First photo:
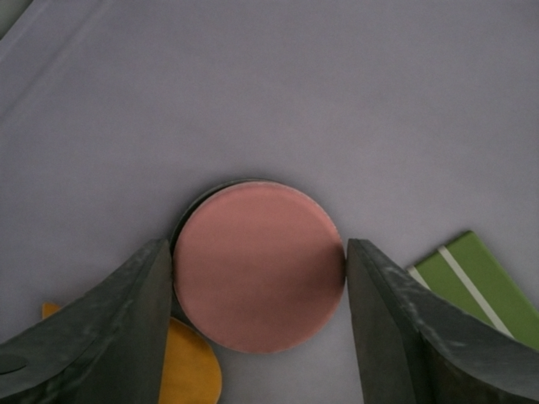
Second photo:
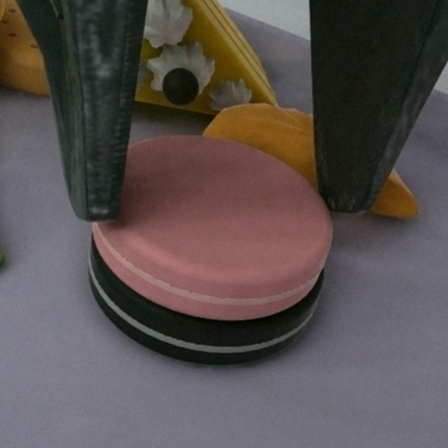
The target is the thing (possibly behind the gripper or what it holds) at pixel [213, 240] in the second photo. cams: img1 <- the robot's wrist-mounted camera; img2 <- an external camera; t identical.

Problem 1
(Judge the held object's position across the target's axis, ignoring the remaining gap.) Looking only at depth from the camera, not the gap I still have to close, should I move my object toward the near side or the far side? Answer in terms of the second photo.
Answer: Toward the far side.

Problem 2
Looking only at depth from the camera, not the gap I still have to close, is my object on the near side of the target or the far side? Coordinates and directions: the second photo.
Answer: It's on the near side.

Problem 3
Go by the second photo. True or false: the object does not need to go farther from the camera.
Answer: False

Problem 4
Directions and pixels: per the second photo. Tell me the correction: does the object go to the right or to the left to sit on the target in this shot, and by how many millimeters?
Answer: To the right, 0.8 millimeters
